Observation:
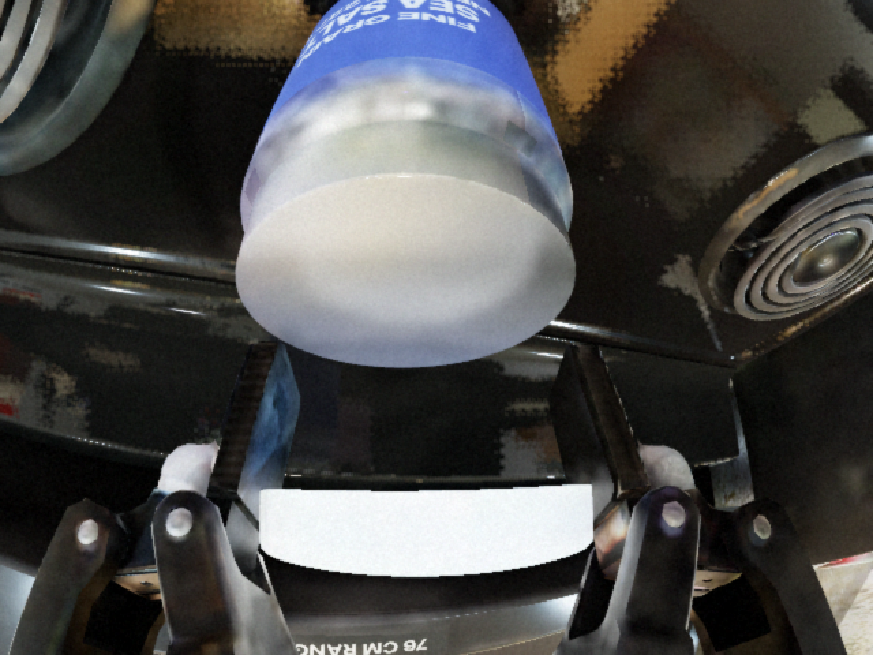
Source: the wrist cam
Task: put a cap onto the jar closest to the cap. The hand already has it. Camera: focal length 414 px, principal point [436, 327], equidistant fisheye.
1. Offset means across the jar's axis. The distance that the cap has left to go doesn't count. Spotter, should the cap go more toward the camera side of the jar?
Yes
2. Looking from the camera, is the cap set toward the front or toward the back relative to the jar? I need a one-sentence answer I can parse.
It is set toward the back.
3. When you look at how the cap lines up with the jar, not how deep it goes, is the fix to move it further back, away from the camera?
No
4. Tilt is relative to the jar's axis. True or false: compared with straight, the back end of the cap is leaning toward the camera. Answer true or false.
false
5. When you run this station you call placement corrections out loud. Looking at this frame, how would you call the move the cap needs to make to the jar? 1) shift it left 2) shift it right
1
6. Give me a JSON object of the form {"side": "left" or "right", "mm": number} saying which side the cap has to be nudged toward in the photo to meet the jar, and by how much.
{"side": "left", "mm": 3}
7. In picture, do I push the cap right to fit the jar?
No
